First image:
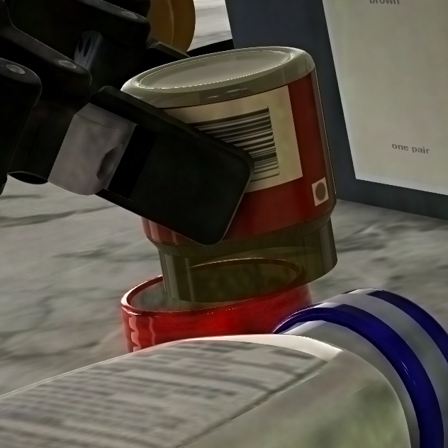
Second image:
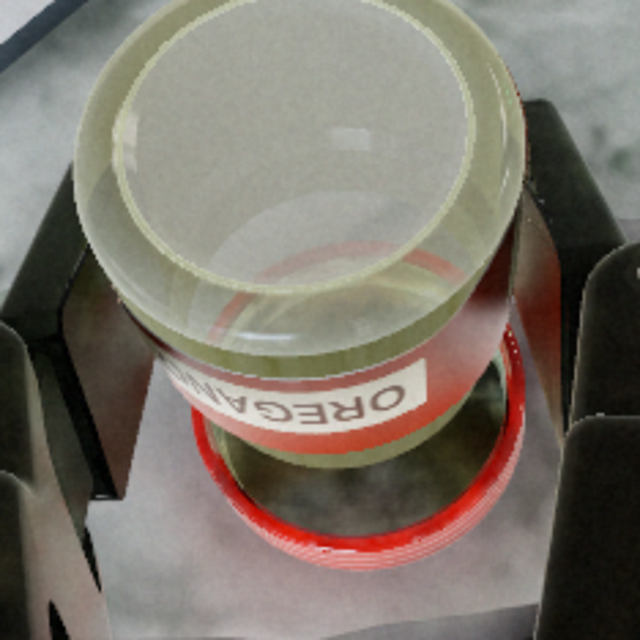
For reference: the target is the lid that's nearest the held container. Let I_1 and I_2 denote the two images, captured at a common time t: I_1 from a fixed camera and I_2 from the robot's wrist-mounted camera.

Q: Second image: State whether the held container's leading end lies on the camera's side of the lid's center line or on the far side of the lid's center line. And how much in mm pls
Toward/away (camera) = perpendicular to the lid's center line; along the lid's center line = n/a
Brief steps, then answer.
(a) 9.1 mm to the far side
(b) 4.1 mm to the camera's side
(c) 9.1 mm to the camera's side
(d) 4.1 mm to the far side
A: The second image: leading end at (337, 322), lid at (355, 387)
The first image: leading end at (251, 274), lid at (212, 284)
Let g be the gap along the axis, d the offset away from the second image's camera, and s the offset to the right in the second image
s ≈ 0.2 mm
In the second image it looks 8.9 mm out along the axis: 0.34 g + 0.94 d = 8.9
In the first image it looks 0.8 mm out along the axis: 0.97 g - 0.02 d - 0.25 s = 0.8
Solving: g = 1.1 mm, d = 9.1 mm
=> a
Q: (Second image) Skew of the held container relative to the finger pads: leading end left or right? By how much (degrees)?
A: 0°
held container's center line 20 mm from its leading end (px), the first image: (235, 190)
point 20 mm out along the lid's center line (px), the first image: (197, 200)
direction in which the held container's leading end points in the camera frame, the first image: [0.18, 0.94, 0.30]
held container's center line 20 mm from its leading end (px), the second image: (321, 257)
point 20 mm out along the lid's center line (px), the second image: (337, 329)
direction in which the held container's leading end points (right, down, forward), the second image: [0.10, 0.59, 0.80]
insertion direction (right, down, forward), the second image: [0.13, 0.59, 0.80]
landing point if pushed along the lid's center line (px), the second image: (338, 325)
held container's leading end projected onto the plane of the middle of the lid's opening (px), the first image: (251, 278)
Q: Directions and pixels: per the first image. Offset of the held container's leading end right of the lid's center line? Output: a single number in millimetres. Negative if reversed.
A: 9.1
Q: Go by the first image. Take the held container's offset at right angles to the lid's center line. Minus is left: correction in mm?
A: -9.1 mm
